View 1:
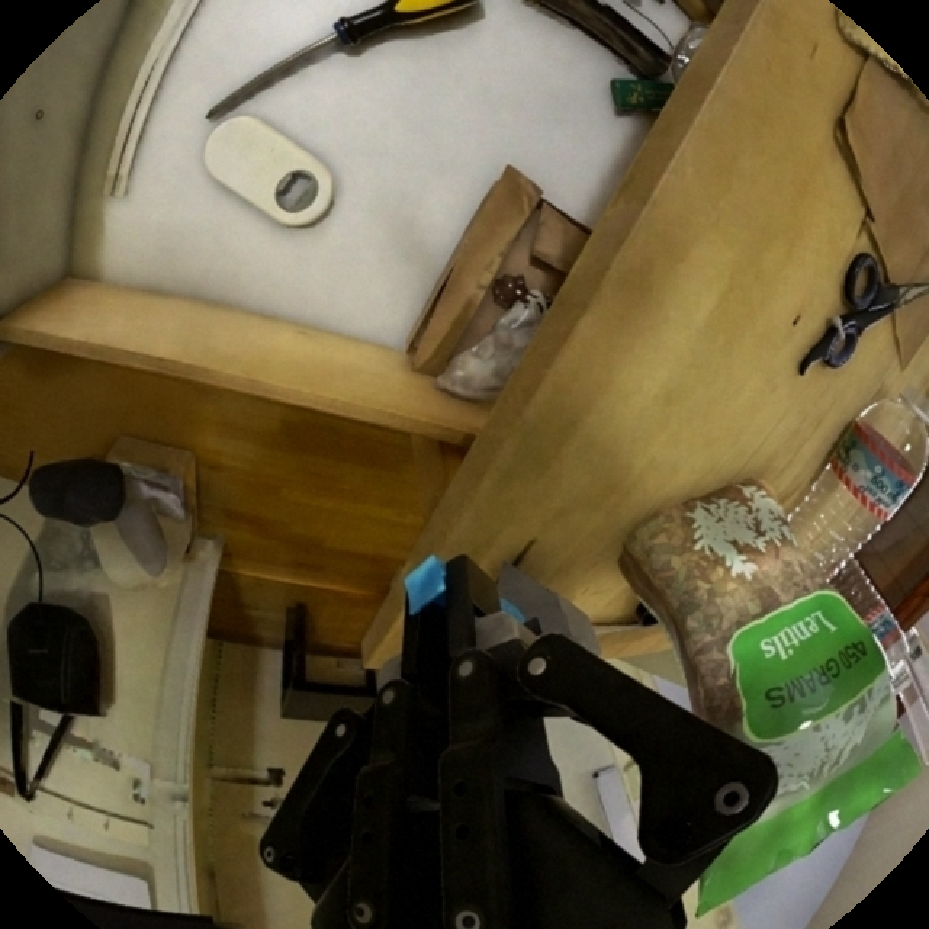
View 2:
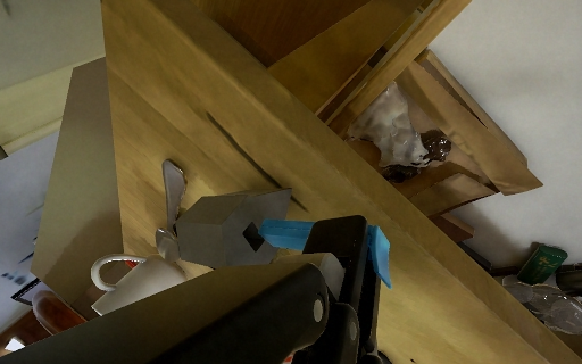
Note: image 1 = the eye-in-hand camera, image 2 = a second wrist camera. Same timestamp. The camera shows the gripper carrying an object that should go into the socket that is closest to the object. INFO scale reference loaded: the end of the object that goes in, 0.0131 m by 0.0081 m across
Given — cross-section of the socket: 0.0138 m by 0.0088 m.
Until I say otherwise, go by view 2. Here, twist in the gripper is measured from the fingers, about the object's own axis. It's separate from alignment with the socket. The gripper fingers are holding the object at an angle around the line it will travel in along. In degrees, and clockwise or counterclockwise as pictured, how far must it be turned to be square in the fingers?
15 degrees, clockwise

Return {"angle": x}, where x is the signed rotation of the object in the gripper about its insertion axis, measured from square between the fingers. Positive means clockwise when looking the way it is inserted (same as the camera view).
{"angle": -15}

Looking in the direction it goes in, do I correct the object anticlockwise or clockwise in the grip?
clockwise

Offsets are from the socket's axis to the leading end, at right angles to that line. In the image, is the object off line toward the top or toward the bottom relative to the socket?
Toward the top

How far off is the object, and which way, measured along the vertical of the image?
3 mm toward the top

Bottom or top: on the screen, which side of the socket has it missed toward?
top

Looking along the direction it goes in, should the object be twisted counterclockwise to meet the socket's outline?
No.

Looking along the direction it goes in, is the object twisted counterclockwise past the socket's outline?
Yes.
